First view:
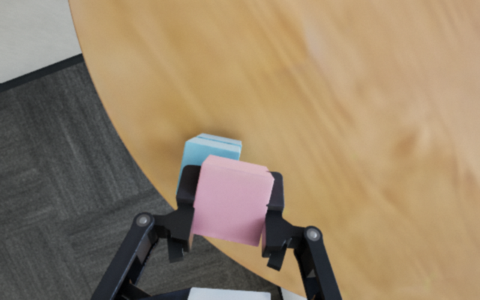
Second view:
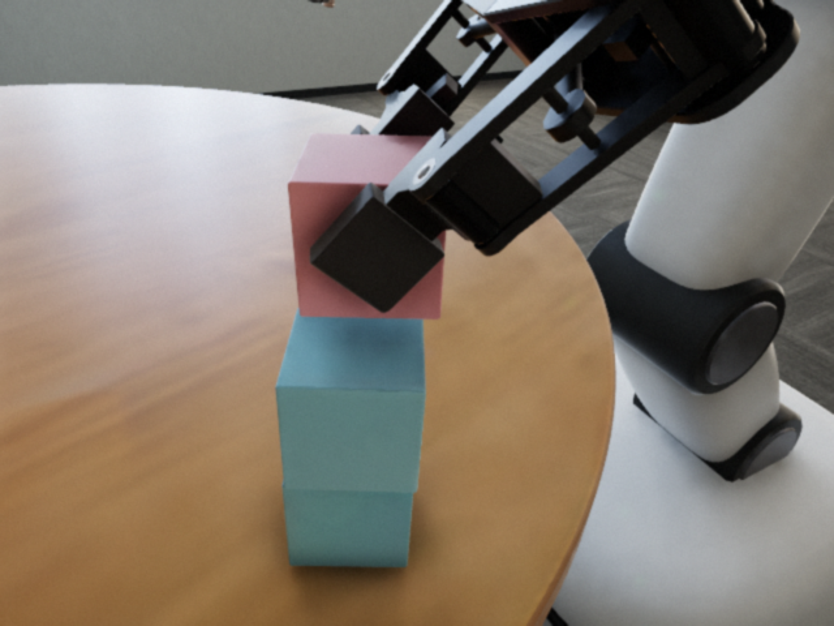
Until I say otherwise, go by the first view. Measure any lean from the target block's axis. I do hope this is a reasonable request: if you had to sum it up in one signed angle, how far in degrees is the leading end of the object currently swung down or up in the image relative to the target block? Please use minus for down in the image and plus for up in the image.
-2°
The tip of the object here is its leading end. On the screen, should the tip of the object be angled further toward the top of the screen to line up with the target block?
Yes
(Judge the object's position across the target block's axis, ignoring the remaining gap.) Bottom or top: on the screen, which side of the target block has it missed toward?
bottom
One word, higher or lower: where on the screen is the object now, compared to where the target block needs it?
lower
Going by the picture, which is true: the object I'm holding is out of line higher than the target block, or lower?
lower
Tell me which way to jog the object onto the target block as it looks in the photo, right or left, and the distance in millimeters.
Left, 13.4 millimeters
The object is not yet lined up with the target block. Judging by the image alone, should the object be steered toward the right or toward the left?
Toward the left
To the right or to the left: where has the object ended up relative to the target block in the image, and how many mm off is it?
To the right, 13.4 mm
